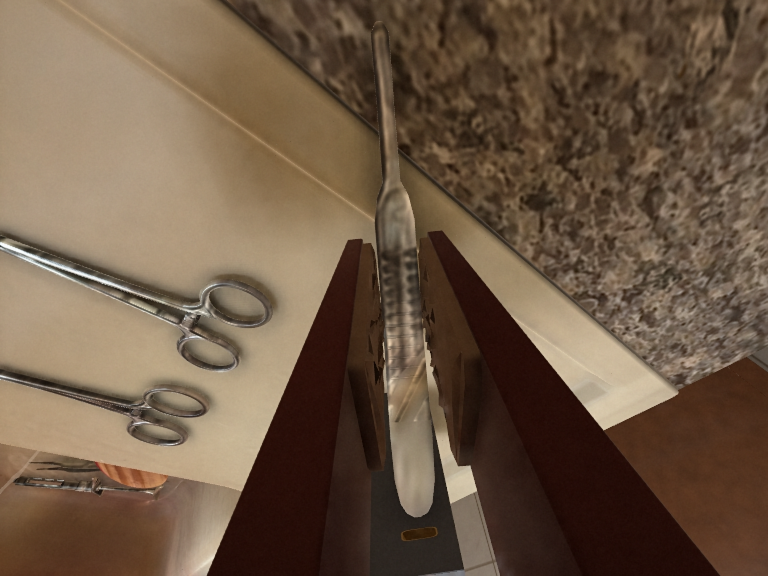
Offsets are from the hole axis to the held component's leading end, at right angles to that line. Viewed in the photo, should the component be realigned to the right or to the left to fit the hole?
Left

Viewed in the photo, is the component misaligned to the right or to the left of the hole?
Right

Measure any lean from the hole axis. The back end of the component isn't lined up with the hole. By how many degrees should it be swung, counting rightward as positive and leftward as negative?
-6°

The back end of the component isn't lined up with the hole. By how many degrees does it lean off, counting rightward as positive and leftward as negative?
+6°

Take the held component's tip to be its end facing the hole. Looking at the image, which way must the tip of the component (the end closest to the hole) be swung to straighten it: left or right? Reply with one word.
right

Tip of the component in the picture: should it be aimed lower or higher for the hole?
higher

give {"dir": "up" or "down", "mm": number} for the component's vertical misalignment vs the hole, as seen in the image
{"dir": "down", "mm": 2.0}

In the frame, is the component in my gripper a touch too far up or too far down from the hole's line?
down

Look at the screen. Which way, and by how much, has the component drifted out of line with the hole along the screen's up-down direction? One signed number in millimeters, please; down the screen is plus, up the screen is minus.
+2.0 mm
